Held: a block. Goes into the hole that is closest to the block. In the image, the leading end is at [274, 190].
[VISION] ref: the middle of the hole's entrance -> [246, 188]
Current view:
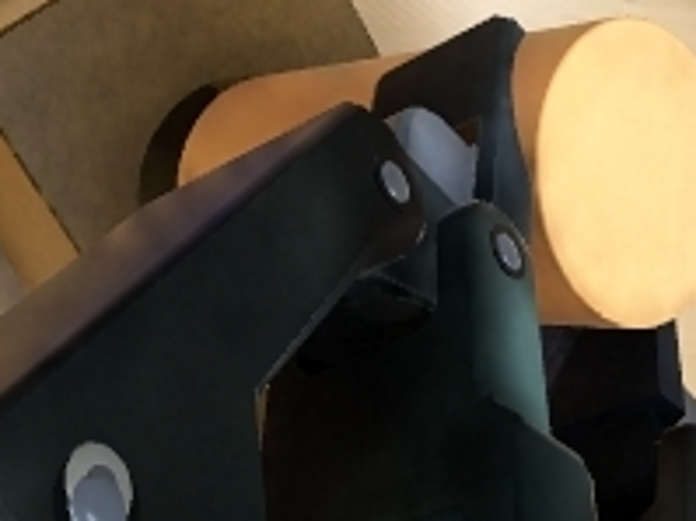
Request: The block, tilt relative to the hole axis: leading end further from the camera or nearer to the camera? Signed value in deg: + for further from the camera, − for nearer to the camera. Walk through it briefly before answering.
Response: If it were straight, the block would be seen about 29° from end-on
It's seen about 36° from end-on
Its rear end leans 36 - 29 = 7° further from the camera, so its leading end points nearer to the camera
=> -7
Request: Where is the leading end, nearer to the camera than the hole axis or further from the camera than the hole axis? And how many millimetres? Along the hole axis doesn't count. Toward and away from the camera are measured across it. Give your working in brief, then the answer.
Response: Leading end at [274, 190], hole at [246, 188]
Gap along the axis ≈ 9.3 mm
Pushed straight in, it lands at [248, 187]
Its miss has a component of 2.2 px further from the camera
Scale that way ≈ 5.2 px/mm
Offset = 2.2 / 5.2 = 0.4 mm
=> Further, 0.4 mm
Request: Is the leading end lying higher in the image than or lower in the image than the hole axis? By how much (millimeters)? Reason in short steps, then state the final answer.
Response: Leading end at [274, 190], hole at [246, 188]
Gap along the axis ≈ 9.3 mm
Pushed straight in, it lands at [248, 187]
Its miss has a component of 1.3 px toward the top of the picture
Scale that way ≈ 5.87 px/mm
Offset = 1.3 / 5.87 = 0.2 mm
=> Higher, 0.2 mm
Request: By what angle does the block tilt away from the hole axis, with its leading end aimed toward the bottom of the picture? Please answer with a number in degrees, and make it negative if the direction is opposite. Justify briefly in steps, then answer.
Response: Leading end at [274, 190]
50 mm back along its center line: [492, 178]
If it were straight, that would be at [456, 209]
The difference has a component of 35.7 px toward the top of the picture
At about 7.46 px/mm, that's 35.7 / 7.46 = 4.8 mm
Its rear end leans asin(4.8 / 50) = 6° that way, so its leading end points toward the bottom of the picture
=> 6
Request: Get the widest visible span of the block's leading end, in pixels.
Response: 230 px
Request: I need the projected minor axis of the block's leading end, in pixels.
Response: 187 px
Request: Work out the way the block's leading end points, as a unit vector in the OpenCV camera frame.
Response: [-0.66, 0.09, 0.74]
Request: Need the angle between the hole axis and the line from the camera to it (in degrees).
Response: 28 degrees
